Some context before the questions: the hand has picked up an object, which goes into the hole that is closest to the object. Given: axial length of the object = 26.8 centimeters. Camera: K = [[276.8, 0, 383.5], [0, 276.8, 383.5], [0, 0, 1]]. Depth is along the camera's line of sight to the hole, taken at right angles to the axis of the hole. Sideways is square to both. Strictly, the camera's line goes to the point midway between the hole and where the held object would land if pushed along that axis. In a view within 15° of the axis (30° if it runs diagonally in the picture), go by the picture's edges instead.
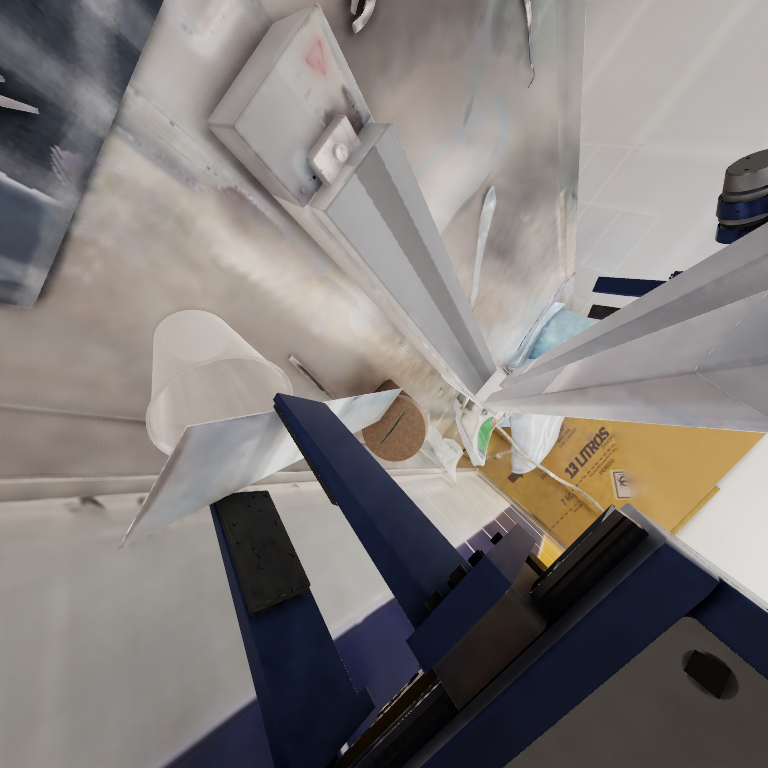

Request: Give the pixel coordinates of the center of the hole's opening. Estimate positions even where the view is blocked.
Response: [392, 428]
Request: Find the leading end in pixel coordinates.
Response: [390, 404]
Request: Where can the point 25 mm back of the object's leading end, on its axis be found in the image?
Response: [385, 406]
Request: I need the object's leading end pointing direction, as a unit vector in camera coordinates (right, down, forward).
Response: [0.29, -0.02, 0.96]
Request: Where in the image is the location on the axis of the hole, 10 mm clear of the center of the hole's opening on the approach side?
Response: [390, 430]
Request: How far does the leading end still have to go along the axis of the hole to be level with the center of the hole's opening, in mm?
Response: Hard to tell at this size: probably 0 to 16 mm. A closer look would help.
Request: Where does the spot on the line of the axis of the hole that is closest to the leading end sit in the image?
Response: [392, 428]
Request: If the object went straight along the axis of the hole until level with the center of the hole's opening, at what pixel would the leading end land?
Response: [391, 404]
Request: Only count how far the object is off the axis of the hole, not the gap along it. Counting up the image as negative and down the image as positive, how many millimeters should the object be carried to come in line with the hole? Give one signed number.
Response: +26 mm
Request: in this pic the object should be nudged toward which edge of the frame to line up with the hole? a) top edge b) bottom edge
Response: b
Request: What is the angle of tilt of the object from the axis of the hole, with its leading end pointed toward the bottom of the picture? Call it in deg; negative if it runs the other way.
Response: 1.2
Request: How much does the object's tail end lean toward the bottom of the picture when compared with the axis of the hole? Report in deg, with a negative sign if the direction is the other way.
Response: -1.2
